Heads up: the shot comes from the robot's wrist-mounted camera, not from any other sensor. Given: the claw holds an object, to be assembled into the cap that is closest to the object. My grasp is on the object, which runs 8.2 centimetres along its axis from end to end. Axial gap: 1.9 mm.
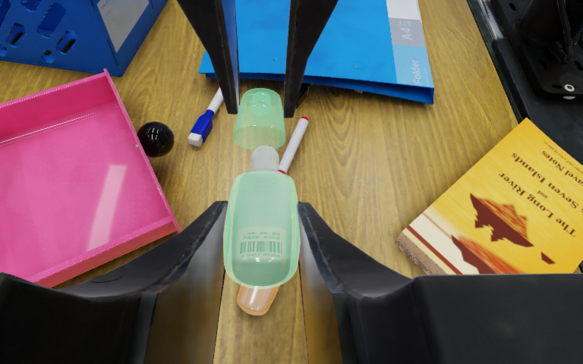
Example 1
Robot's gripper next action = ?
Tilt the object's tail end 10° away from the camera, pivoting on its leading end. Shift the object 3.2 mm left and 3.0 mm towards the camera. Then slide it straight in.
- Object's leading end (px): [265, 145]
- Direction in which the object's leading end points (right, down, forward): [-0.04, -0.57, 0.82]
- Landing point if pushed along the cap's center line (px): [265, 143]
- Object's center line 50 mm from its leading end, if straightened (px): [262, 227]
